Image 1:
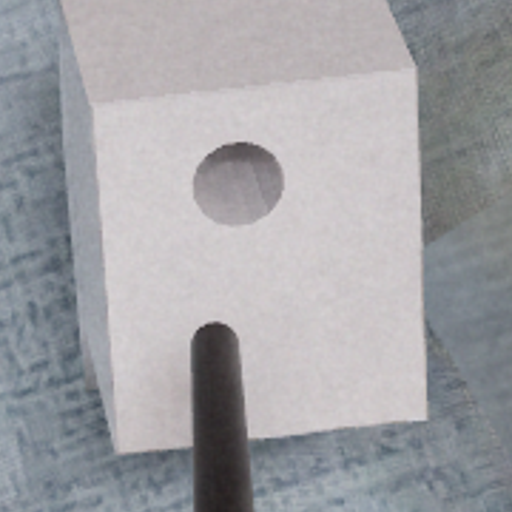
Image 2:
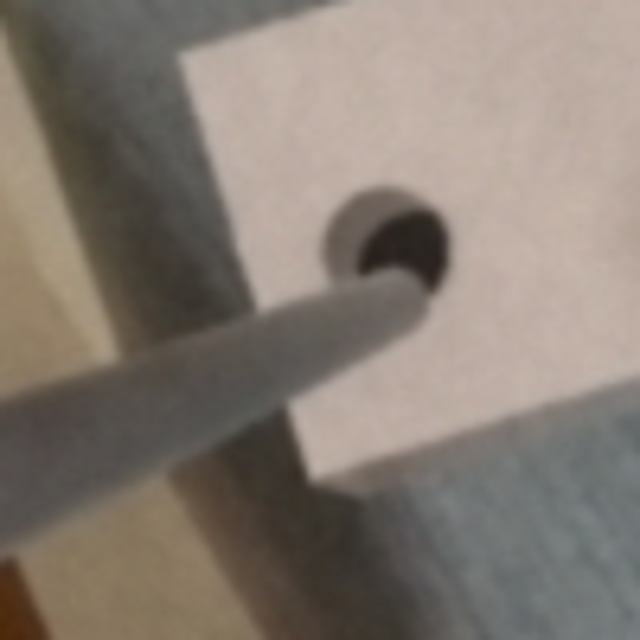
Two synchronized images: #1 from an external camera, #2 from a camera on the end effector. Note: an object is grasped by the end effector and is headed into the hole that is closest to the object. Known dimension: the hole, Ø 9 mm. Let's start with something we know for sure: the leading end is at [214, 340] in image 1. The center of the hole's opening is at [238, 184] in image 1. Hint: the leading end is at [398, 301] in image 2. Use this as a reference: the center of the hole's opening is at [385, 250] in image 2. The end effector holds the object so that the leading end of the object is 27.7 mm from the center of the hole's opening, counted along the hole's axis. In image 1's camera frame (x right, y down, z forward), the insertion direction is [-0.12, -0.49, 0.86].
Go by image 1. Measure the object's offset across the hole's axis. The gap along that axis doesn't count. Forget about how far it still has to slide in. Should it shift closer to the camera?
Yes
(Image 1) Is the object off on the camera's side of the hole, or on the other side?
the other side
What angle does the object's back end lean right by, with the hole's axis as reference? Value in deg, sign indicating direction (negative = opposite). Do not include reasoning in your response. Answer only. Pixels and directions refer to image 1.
-5
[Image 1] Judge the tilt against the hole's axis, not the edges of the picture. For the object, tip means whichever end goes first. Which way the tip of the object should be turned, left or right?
It should be turned to the left.
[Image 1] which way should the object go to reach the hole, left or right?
right
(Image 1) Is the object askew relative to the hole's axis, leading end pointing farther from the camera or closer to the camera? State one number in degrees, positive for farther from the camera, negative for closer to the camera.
+6
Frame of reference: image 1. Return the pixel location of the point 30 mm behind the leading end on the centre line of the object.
[222, 479]
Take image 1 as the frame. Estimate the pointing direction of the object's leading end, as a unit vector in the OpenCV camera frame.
[-0.01, -0.43, 0.90]
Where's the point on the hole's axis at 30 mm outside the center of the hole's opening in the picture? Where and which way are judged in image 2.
[333, 217]
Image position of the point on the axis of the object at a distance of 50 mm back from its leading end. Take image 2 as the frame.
[267, 359]
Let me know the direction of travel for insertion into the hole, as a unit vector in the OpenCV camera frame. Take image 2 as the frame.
[0.17, 0.17, 0.97]
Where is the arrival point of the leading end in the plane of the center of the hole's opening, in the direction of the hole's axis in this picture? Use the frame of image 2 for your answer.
[442, 326]
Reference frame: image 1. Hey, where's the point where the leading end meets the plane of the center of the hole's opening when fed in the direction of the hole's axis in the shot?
[175, 211]
